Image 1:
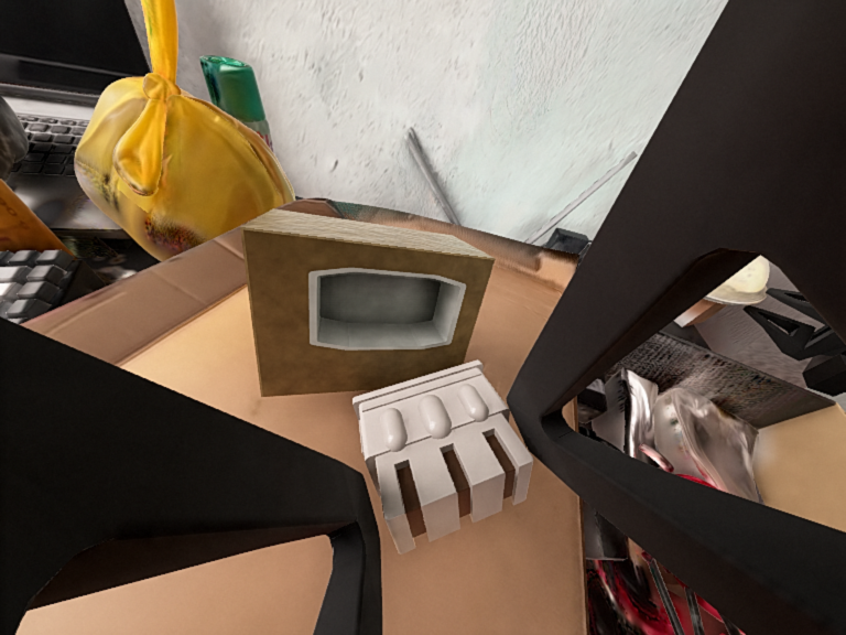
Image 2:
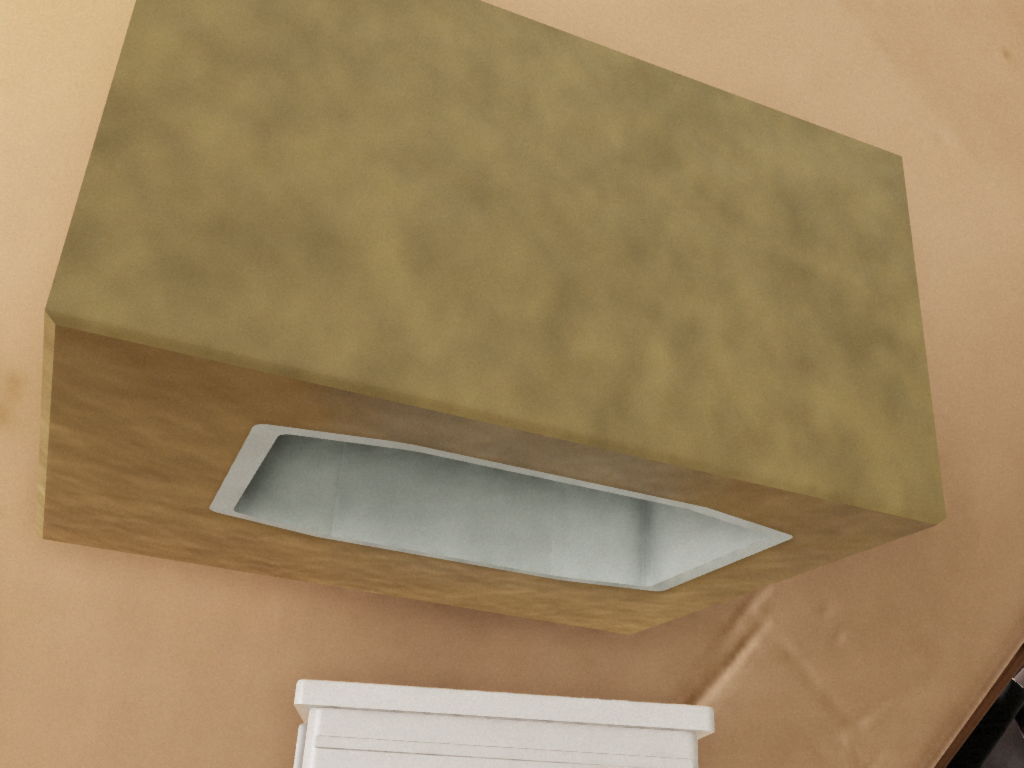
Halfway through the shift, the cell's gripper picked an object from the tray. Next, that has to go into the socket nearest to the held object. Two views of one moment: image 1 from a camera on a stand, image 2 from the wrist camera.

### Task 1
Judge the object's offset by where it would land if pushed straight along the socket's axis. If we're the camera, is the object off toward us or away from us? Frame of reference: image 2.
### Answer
away from us
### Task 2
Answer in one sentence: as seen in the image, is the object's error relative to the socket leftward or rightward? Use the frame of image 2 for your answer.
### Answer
Its error is rightward.
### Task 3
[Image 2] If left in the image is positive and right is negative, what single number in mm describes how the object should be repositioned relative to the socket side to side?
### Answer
+1.6 mm
